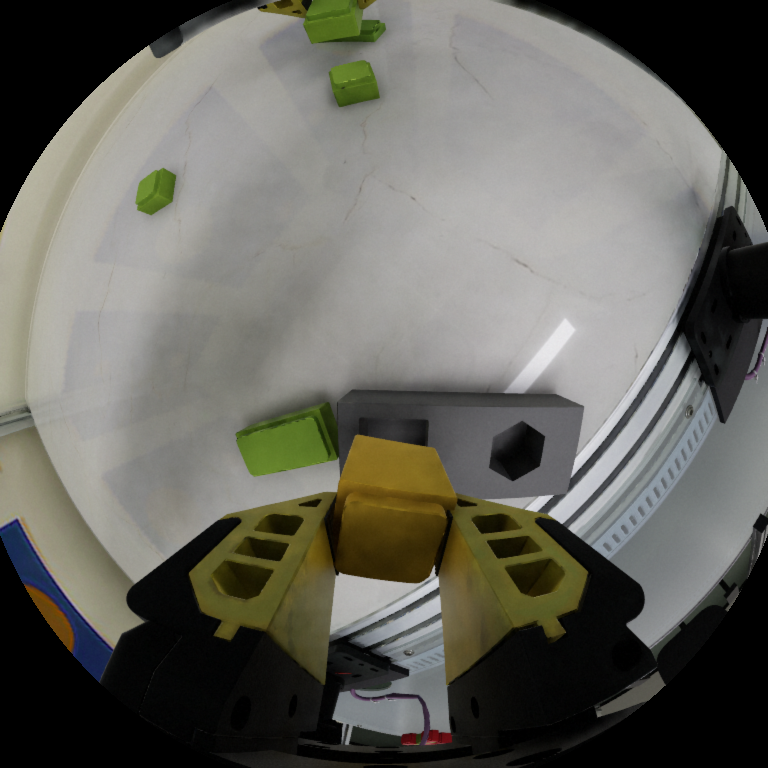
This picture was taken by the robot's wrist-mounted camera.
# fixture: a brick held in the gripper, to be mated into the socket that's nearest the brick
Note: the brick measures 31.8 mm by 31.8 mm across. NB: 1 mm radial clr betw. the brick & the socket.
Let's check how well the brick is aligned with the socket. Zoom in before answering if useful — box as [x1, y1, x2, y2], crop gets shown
[270, 370, 470, 570]
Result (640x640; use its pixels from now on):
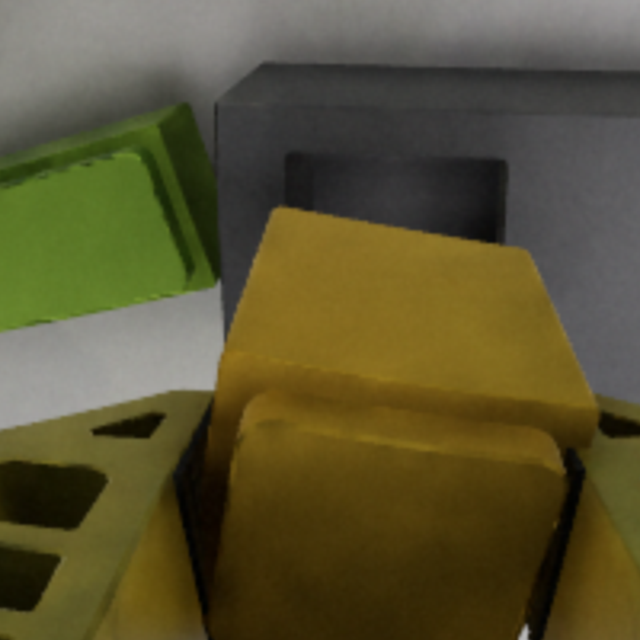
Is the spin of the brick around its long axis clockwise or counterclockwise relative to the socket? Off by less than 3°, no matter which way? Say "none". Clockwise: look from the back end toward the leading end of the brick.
clockwise
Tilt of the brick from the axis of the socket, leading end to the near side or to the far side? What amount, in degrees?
2.2° to the far side
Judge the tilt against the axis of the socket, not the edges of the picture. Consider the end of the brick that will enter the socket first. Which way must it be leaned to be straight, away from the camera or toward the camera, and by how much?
Toward the camera, 2.2°
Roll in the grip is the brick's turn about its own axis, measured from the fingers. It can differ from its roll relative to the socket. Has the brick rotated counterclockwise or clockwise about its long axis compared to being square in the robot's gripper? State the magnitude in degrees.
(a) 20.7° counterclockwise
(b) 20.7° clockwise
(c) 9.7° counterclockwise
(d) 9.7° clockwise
d
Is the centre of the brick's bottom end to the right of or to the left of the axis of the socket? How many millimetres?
0.4 mm right
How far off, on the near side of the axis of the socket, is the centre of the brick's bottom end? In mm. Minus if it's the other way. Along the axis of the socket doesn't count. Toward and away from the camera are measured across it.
+0.6
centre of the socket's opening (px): (393, 260)
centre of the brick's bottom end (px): (379, 344)
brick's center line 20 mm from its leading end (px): (379, 428)
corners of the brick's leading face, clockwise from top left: (272, 203), (532, 249), (473, 464), (236, 426)
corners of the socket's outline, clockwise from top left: (284, 151), (508, 158), (496, 359), (288, 349)
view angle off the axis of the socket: 22.9°
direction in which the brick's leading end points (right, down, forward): [0.01, -0.13, 0.99]
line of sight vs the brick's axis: 26.6°
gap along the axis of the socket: 29.2 mm
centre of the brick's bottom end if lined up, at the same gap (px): (375, 348)
